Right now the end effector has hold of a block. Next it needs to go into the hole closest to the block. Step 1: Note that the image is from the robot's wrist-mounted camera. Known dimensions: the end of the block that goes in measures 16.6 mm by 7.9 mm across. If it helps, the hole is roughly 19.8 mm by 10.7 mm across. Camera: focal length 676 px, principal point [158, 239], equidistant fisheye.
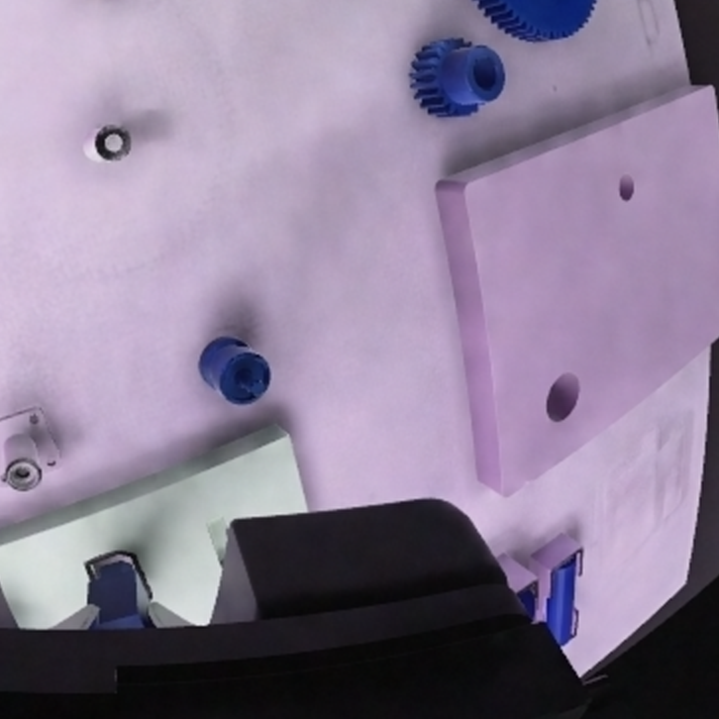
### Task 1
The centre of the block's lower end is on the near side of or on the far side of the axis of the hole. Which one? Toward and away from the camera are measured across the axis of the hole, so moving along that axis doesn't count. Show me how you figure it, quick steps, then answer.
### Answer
Leading end at [125, 586], hole at [120, 585]
Gap along the axis ≈ 5.1 mm
Pushed straight in, it lands at [121, 575]
Its miss has a component of 8.7 px to the near side
Scale that way ≈ 2.95 px/mm
Offset = 8.7 / 2.95 = 2.9 mm
So: Near side
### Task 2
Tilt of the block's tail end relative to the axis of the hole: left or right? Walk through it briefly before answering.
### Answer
Leading end at [125, 586]
10 mm back along its center line: [126, 610]
If it were straight, that would be at [134, 608]
The difference has a component of 8.0 px left
At about 4.1 px/mm, that's 8.0 / 4.1 = 2.0 mm
Its tail end leans asin(2.0 / 10) = 12° that way, so its leading end points right
So: Left
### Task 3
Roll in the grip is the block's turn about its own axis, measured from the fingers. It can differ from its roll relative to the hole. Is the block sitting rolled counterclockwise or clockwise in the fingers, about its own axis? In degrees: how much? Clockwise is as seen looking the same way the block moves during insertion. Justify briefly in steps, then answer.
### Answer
Across its leading end, its midline runs from [110, 590] to [140, 582]
Square in the fingers, that would run from [110, 586] to [141, 586]
So it's rolled about 17° counterclockwise
So: 17° counterclockwise
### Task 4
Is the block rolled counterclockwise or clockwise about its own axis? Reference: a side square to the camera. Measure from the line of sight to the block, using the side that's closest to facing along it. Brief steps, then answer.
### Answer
Across its leading end, its midline runs from [110, 590] to [140, 582]
Square to the camera, that would run from [110, 586] to [141, 586]
So it's rolled about 18° counterclockwise
So: Counterclockwise
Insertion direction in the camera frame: [-0.25, -0.11, 0.96]
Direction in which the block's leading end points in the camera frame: [-0.06, -0.13, 0.99]
